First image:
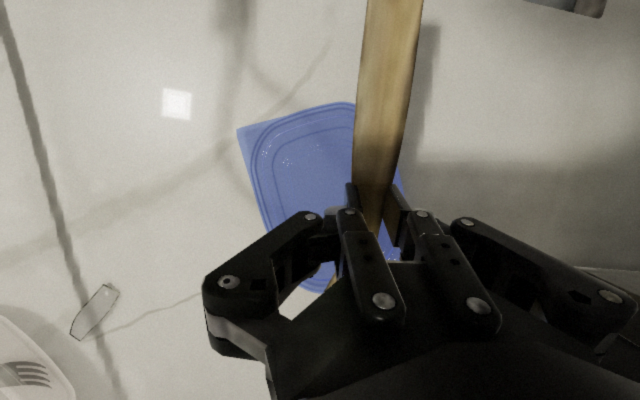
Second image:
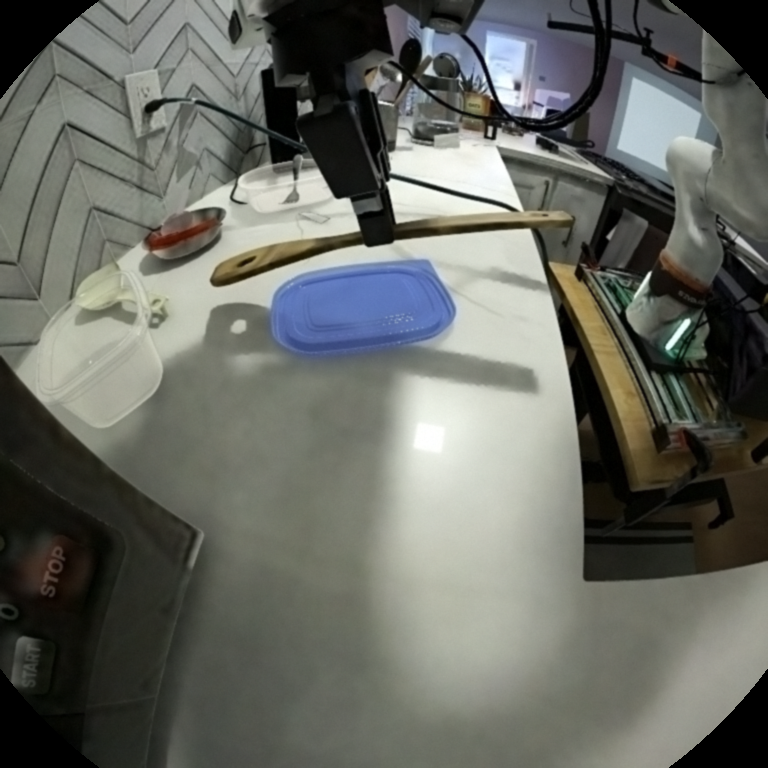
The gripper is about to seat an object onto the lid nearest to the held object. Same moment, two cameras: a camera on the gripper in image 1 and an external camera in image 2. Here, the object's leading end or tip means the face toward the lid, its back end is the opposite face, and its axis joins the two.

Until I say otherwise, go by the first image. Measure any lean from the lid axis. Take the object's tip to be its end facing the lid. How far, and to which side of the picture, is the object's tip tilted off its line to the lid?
6° to the right
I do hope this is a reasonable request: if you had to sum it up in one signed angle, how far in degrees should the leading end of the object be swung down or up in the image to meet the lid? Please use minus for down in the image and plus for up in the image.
-13°
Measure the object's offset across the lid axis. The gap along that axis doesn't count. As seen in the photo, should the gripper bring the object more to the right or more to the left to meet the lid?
It should bring it more to the left.
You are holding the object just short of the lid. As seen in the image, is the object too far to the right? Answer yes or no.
Yes
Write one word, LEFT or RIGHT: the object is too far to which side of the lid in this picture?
RIGHT
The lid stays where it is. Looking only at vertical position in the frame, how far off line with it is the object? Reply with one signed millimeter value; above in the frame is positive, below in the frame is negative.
+5 mm
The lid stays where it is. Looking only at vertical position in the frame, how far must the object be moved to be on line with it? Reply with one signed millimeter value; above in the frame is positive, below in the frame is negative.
-5 mm
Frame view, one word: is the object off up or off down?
up
